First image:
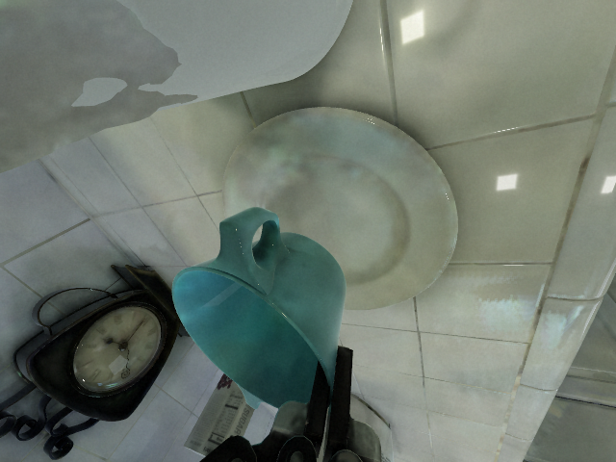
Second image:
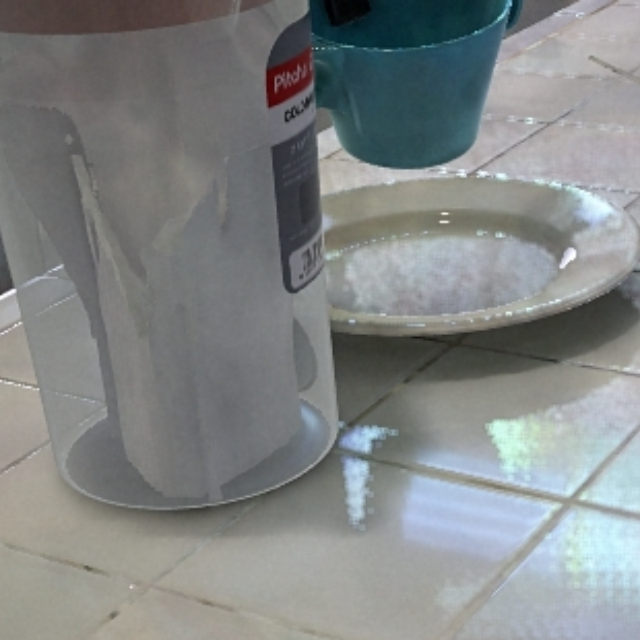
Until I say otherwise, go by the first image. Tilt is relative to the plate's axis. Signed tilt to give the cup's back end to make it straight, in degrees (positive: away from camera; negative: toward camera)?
+2°
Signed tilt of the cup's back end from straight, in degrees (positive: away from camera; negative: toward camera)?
-2°
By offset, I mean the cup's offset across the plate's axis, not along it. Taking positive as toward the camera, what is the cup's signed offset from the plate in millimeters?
+9 mm
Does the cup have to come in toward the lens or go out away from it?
out
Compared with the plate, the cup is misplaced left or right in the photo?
Left
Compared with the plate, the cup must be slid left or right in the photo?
Right
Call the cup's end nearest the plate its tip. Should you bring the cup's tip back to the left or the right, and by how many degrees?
The left, 9°
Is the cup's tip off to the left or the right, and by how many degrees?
The right, 9°
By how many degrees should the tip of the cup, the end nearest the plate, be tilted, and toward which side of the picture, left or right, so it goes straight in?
9° to the left
